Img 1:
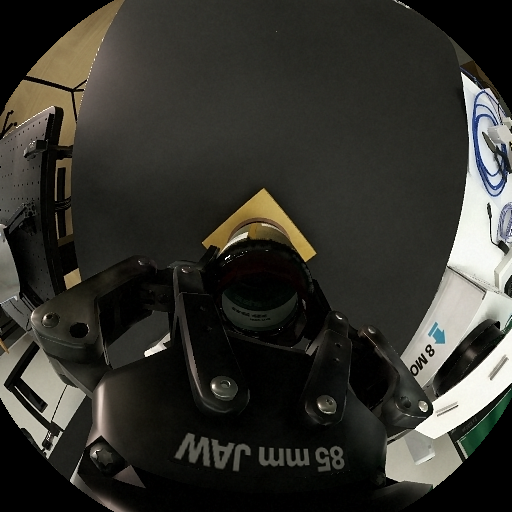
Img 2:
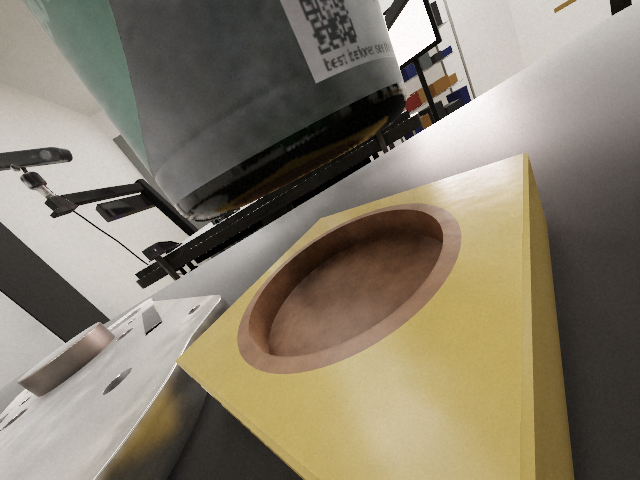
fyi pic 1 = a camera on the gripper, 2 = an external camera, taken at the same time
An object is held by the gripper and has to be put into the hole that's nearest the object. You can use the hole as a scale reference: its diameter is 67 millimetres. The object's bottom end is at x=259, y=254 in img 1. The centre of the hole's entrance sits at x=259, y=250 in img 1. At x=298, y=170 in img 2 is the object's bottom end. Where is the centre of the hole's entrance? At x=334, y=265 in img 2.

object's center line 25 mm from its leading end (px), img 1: x=259, y=262
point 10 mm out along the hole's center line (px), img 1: x=258, y=252
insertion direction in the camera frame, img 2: [0.51, 0.80, 0.31]
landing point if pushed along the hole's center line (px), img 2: x=350, y=257
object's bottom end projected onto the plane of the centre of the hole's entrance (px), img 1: x=260, y=245

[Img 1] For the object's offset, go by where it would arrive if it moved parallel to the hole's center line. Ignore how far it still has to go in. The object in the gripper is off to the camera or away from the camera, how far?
To the camera, 6 mm.

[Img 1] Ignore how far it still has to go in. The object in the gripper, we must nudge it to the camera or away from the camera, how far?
Away from the camera, 6 mm.

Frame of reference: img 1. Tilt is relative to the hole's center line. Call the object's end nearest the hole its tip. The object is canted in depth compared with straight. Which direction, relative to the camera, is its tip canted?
Away from the camera

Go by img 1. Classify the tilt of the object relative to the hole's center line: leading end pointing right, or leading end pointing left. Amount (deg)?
1° left
